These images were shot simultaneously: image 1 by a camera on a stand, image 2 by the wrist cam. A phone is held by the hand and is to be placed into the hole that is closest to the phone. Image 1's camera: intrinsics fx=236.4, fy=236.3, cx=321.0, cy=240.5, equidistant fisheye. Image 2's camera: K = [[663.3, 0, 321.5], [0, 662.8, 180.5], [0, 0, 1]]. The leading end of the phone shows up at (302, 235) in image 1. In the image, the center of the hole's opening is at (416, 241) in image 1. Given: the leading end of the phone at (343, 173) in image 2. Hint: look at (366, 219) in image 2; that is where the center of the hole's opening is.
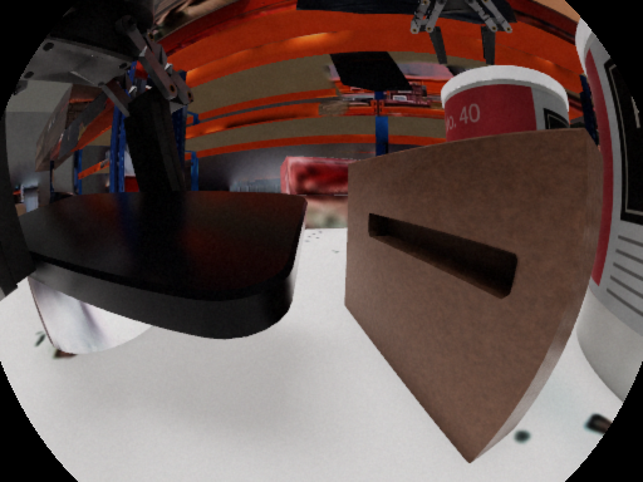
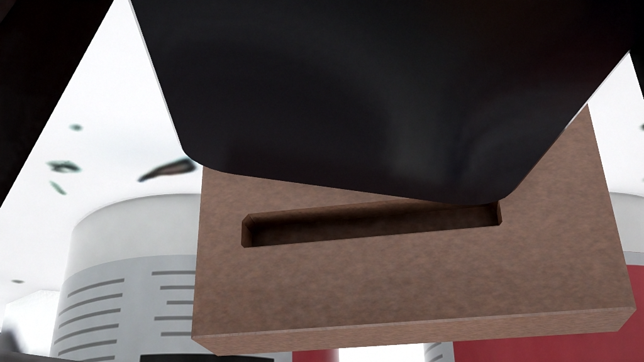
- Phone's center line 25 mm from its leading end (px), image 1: (217, 229)
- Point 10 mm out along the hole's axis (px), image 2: (362, 206)
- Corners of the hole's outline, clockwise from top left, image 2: (242, 214), (497, 189), (503, 225), (240, 248)
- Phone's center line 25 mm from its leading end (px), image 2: (352, 125)
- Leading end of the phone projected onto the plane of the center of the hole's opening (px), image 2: (363, 232)
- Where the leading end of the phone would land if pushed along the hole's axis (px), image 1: (419, 230)
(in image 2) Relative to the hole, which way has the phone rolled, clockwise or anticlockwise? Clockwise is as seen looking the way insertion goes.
Clockwise
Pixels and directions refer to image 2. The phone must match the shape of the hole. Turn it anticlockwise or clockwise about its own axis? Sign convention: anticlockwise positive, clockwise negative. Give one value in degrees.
8.8
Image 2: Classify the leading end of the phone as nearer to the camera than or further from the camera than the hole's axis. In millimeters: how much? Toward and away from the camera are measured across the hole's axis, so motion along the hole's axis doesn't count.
4 mm nearer
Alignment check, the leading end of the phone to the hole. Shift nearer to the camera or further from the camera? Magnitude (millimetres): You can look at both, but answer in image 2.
4 mm further
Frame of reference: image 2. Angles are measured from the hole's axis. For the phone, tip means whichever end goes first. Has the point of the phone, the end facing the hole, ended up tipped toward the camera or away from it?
Away from it
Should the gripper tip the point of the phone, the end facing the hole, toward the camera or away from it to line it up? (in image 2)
Toward the camera
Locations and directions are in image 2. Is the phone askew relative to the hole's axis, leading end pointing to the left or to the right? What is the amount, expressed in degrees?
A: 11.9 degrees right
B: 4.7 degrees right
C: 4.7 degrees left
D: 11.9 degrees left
D
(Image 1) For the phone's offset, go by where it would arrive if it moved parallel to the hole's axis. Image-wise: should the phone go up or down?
Down
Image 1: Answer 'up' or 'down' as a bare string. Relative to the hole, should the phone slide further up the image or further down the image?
down
